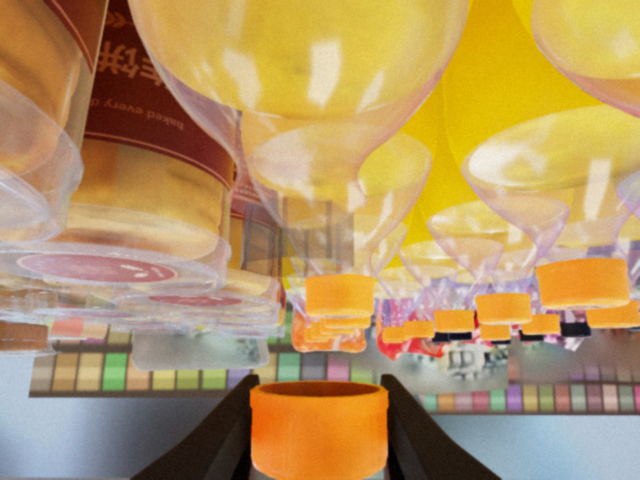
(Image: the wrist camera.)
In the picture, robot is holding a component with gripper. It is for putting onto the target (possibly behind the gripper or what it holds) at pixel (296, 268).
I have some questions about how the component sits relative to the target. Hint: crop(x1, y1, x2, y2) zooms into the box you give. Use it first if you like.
crop(110, 100, 490, 480)
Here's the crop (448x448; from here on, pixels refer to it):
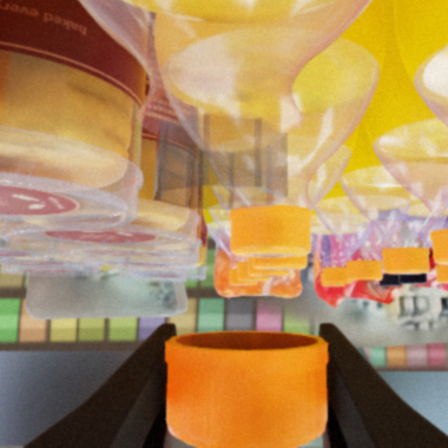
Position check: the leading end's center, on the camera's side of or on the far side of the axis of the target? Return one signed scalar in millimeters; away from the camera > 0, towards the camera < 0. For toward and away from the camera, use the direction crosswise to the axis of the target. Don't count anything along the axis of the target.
8.3
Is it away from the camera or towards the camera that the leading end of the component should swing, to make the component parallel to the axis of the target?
away
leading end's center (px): (246,339)
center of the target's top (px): (219,198)
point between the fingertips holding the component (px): (247,345)
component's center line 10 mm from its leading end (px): (246,394)
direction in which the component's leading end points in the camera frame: [0.00, -0.98, 0.20]
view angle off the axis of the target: 78.9°
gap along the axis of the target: 26.4 mm
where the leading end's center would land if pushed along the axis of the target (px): (247,206)
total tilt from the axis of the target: 3.1°
